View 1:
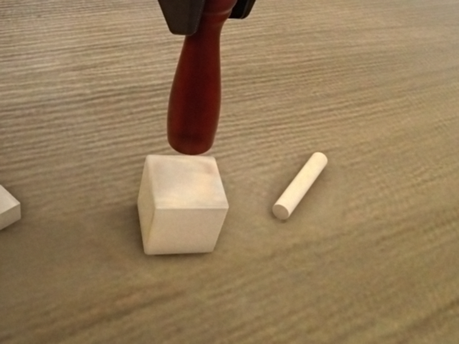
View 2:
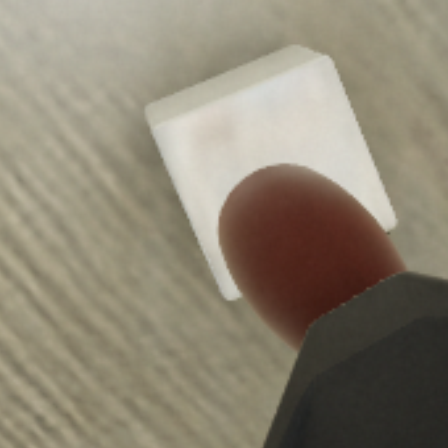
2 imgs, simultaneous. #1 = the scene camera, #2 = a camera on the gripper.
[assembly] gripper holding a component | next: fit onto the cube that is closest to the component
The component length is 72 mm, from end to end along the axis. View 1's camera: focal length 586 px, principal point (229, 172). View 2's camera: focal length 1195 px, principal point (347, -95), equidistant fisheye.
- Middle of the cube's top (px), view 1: (187, 179)
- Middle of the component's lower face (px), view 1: (190, 139)
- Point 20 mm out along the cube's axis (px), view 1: (196, 141)
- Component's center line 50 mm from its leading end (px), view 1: (202, 27)
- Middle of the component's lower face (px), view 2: (280, 224)
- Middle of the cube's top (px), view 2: (278, 181)
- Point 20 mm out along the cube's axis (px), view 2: (303, 209)
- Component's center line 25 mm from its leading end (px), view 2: (333, 289)
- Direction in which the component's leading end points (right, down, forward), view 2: [-0.29, -0.05, 0.95]
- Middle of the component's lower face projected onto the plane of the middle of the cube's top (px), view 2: (260, 198)
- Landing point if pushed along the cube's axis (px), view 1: (182, 172)

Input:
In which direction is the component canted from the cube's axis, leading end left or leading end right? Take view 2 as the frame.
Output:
Left

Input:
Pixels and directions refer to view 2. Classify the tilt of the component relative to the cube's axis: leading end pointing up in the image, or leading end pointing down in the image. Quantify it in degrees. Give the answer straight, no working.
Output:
Up, 5°

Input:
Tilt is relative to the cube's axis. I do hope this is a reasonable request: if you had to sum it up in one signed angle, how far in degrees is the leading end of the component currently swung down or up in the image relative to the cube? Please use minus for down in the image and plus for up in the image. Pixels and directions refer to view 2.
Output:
+5°

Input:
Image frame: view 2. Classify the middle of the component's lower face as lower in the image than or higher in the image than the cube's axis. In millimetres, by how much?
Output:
Lower, 2.5 mm

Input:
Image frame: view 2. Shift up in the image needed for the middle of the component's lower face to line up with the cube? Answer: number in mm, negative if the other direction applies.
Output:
+2.5

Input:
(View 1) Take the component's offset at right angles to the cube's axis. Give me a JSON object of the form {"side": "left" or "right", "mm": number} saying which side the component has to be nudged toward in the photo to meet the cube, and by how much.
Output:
{"side": "right", "mm": 2.4}

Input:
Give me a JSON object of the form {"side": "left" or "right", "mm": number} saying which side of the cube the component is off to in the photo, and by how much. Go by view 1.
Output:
{"side": "left", "mm": 2.4}
